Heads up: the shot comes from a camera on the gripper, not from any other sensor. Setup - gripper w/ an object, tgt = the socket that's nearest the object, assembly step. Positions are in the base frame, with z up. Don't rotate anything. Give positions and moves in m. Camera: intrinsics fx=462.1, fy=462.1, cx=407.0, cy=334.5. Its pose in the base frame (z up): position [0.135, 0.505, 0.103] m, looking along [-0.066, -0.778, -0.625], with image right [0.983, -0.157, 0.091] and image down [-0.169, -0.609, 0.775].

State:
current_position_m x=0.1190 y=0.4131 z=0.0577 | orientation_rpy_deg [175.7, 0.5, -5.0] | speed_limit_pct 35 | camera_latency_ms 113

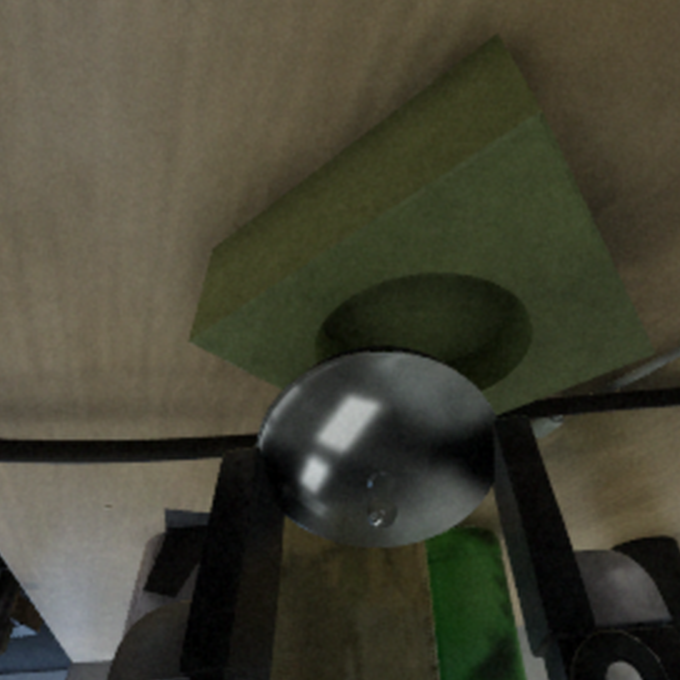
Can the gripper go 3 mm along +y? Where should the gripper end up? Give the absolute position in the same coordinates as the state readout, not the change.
x=0.1190 y=0.4161 z=0.0577

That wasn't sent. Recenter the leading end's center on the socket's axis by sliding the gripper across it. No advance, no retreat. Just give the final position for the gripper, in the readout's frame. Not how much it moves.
x=0.1311 y=0.4111 z=0.0577
